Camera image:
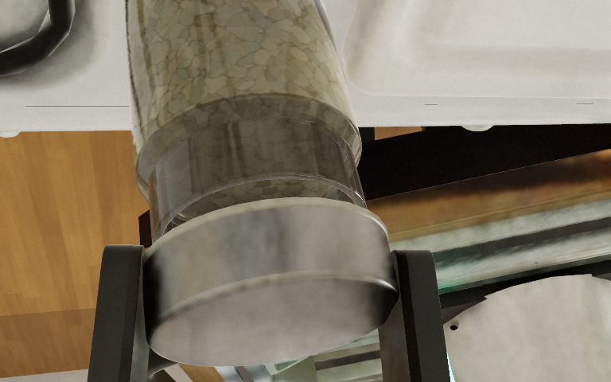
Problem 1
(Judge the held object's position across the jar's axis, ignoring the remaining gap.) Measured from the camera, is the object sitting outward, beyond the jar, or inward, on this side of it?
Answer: Outward
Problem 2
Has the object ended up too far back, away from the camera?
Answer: Yes
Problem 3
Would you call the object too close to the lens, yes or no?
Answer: No
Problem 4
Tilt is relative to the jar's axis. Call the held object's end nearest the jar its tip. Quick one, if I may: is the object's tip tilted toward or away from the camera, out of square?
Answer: Toward
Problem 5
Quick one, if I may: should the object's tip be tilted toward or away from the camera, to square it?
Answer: Away
